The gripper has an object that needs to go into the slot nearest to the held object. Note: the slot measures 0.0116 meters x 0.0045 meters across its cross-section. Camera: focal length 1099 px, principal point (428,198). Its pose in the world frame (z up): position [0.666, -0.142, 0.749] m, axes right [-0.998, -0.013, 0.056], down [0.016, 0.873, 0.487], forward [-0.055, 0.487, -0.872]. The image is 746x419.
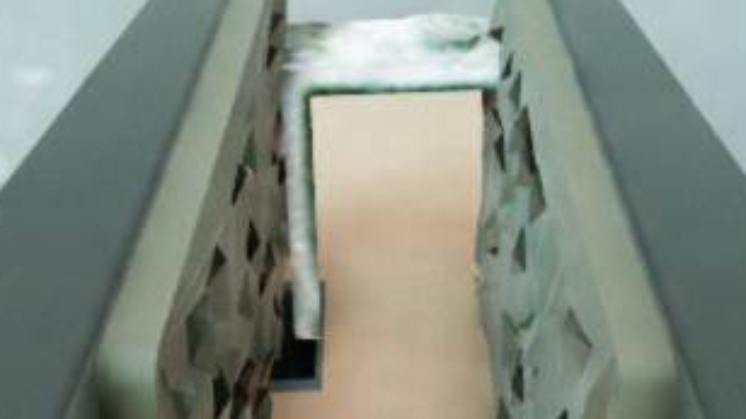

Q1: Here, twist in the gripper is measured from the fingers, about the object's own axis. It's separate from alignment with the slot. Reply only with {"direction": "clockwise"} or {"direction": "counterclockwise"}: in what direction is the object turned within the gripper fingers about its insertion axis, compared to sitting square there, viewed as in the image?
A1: {"direction": "counterclockwise"}
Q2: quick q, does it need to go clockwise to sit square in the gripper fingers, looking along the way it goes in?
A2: yes
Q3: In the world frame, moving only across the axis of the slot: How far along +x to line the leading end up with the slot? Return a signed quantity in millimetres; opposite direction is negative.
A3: +1.6
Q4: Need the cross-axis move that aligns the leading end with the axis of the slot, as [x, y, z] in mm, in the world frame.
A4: [1.6, 0.0, 0.2]
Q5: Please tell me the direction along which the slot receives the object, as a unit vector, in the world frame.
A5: [0.00, 1.00, 0.00]
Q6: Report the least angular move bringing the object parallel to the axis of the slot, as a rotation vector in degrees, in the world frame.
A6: [0, 0, 0]
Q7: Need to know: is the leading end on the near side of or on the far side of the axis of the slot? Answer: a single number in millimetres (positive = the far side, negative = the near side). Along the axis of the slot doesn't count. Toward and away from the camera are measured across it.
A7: +0.1
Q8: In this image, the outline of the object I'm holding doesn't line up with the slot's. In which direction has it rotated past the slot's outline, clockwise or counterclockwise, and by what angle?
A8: Counterclockwise, 3°.
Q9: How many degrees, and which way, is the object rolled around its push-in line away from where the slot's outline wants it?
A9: 3° counterclockwise.
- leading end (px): (307,315)
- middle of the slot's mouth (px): (287,332)
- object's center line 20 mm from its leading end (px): (295,74)
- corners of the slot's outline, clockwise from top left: (263,291), (318,289), (315,379), (252,380)
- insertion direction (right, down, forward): [-0.01, 0.87, 0.49]
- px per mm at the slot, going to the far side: 7.6
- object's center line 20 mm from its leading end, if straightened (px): (295,74)
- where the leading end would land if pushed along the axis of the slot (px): (308,330)
